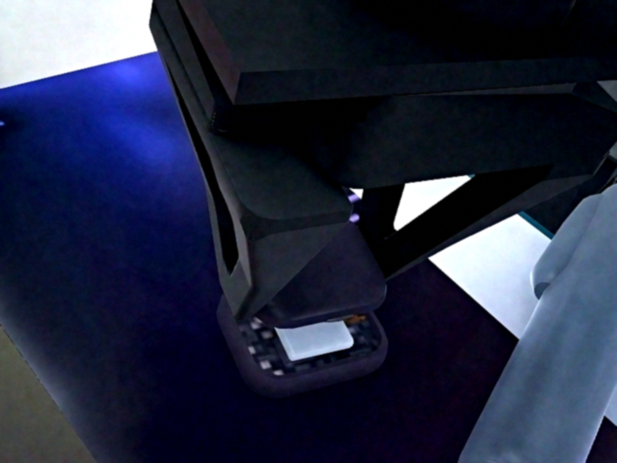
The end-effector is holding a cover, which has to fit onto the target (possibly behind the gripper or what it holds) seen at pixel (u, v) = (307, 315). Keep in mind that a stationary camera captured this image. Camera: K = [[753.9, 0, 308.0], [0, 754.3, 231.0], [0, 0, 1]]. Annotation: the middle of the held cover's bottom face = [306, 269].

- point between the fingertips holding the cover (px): [304, 283]
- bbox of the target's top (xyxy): [260, 278, 356, 356]
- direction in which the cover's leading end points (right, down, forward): [-0.26, 0.63, 0.73]
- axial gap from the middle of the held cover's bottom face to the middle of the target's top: 9.8 mm
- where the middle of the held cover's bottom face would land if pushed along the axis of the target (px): [299, 292]
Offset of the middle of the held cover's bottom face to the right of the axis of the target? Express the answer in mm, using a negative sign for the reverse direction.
-4.4
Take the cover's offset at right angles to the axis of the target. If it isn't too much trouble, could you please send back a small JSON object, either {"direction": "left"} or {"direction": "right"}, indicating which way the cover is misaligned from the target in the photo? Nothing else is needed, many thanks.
{"direction": "left"}
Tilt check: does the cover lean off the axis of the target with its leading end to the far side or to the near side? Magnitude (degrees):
far side, 5°
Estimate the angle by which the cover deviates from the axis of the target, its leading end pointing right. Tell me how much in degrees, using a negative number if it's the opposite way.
-4
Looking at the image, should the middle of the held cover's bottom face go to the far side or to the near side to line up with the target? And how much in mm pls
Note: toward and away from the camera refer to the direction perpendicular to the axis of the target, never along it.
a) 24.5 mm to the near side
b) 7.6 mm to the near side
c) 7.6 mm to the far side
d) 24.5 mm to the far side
b
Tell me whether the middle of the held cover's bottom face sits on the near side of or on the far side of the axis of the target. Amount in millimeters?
far side, 7.6 mm
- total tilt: 6°
